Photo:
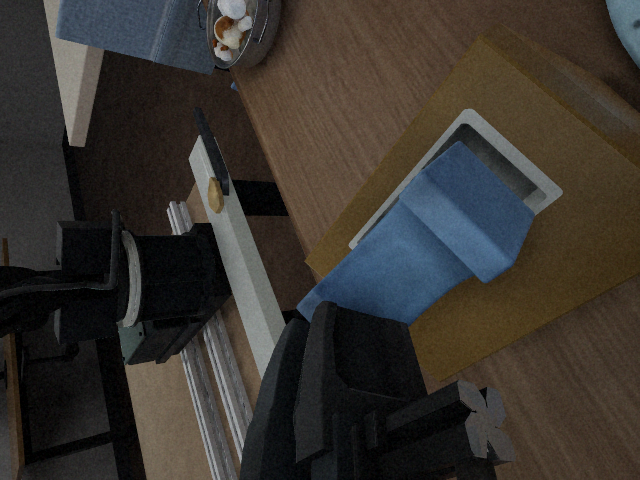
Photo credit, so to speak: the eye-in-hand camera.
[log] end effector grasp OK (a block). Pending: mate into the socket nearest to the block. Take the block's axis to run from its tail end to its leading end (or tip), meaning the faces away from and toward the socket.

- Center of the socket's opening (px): (437, 223)
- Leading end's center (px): (424, 243)
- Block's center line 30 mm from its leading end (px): (390, 291)
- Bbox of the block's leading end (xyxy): [339, 138, 540, 322]
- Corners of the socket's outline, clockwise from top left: (463, 120), (551, 193), (417, 300), (354, 244)
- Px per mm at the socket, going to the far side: 2.4
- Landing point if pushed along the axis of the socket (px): (444, 213)

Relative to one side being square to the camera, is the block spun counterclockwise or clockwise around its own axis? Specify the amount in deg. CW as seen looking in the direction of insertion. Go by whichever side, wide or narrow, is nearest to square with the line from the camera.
Clockwise, 10°

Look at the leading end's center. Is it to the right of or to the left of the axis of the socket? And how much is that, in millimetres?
Right, 0.1 mm

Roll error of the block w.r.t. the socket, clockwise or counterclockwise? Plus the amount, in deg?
Clockwise, 1°

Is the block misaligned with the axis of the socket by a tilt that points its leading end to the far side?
Yes

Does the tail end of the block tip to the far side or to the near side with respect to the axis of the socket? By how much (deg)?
Near side, 5°

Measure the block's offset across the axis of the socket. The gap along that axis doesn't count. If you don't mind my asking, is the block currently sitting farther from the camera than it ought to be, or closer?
closer
